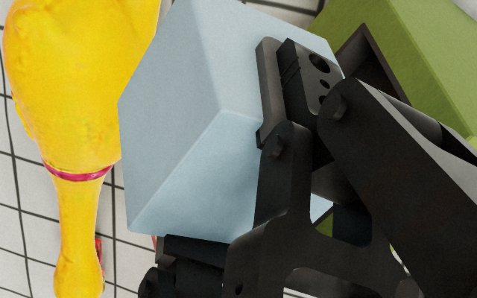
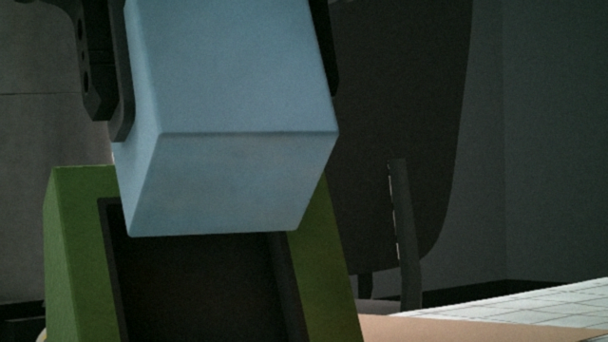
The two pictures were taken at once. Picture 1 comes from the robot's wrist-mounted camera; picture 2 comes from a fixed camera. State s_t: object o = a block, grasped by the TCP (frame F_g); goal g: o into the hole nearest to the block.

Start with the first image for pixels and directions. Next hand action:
Move the block 10.9 mm up in the image and 20.0 mm away from the camera. Then guide it straight in.
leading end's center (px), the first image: (303, 146)
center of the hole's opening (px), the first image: (339, 124)
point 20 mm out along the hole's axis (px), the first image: (297, 109)
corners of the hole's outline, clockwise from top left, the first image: (362, 28), (417, 130), (316, 221), (281, 119)
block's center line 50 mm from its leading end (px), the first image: (158, 105)
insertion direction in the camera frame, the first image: [0.82, 0.23, 0.52]
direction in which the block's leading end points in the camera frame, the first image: [0.82, 0.21, 0.53]
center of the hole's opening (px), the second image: (203, 276)
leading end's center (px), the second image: (197, 160)
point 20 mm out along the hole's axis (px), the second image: (217, 242)
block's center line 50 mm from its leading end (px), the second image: (234, 57)
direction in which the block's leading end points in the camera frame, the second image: [-0.24, 0.54, 0.80]
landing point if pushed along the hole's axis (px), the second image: (180, 210)
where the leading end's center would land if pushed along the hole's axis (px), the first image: (366, 166)
